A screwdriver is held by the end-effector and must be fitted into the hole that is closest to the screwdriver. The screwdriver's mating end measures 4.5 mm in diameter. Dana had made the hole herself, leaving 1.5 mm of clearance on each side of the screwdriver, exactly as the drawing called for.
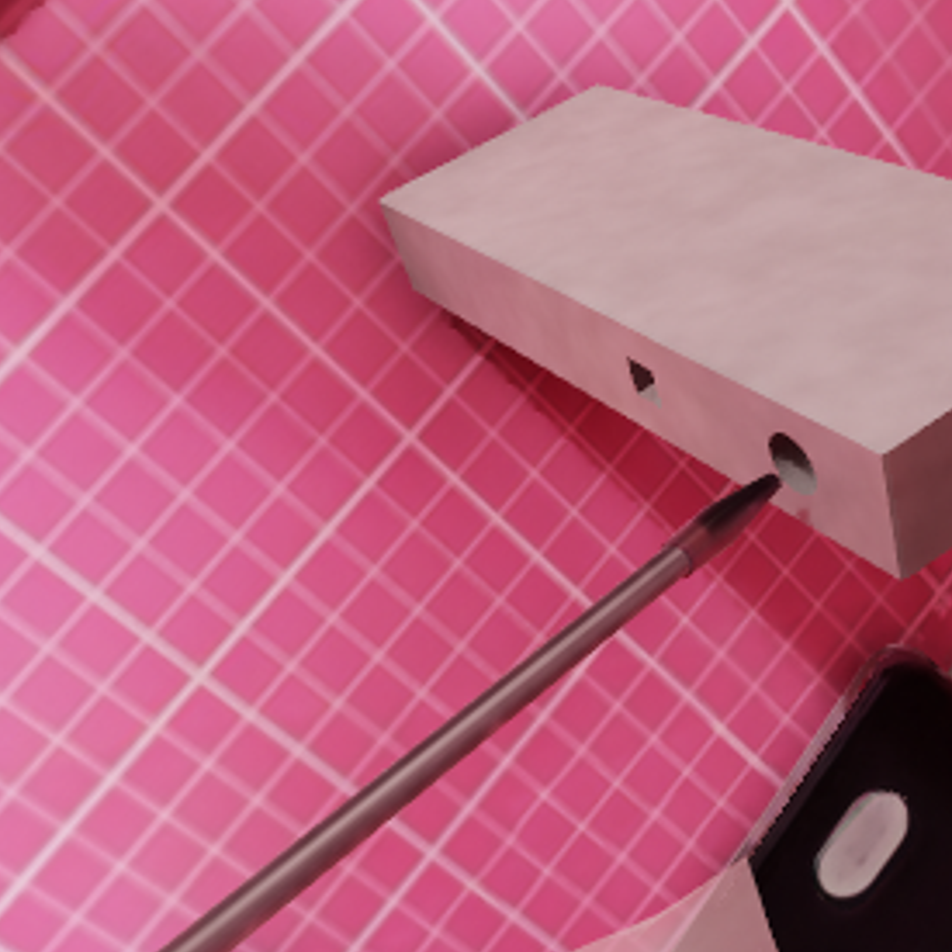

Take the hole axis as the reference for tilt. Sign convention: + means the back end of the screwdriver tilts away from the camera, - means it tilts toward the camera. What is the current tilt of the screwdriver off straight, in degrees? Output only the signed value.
-20

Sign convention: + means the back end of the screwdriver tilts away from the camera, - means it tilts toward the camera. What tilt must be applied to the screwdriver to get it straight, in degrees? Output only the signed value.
+20

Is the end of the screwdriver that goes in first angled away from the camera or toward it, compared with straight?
away
